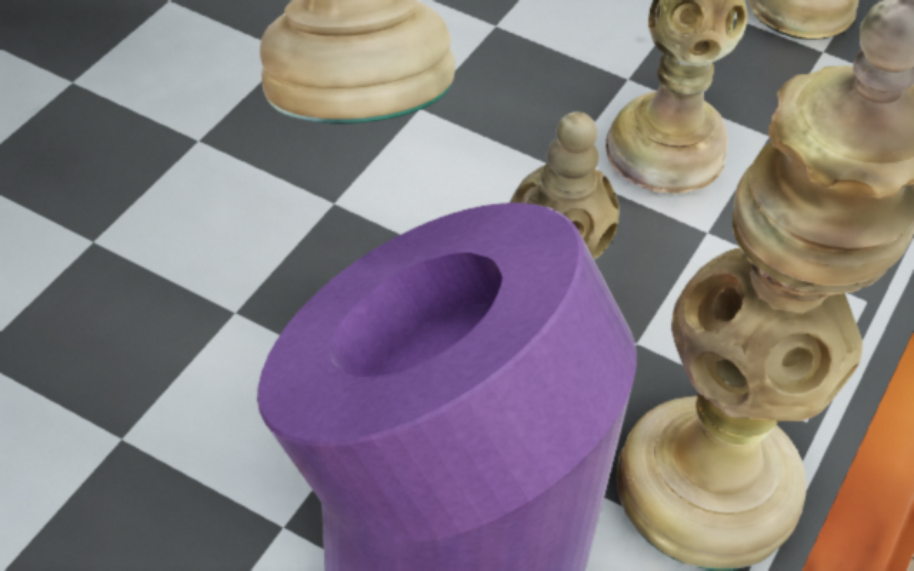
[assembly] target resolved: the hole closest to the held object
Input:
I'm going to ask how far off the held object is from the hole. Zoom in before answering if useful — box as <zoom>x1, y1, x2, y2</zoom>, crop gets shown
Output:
<zoom>210, 0, 780, 570</zoom>
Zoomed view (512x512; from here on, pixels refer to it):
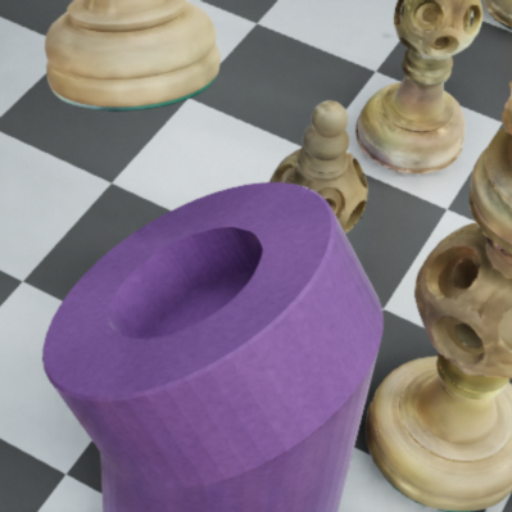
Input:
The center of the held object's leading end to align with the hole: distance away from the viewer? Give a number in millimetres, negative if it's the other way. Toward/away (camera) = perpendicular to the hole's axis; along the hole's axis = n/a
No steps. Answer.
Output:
-2
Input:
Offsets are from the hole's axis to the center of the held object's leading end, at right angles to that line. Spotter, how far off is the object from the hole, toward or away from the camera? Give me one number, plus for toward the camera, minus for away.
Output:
-2 mm
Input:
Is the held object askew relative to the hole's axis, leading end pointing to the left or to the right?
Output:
left
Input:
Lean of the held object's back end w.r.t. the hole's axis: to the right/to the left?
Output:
right
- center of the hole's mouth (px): (183, 281)
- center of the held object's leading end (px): (135, 79)
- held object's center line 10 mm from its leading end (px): (128, 22)
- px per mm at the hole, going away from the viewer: 2.6
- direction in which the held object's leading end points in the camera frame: [0.08, 0.87, 0.49]
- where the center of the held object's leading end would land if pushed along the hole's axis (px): (232, 246)
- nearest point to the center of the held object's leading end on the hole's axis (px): (81, 116)
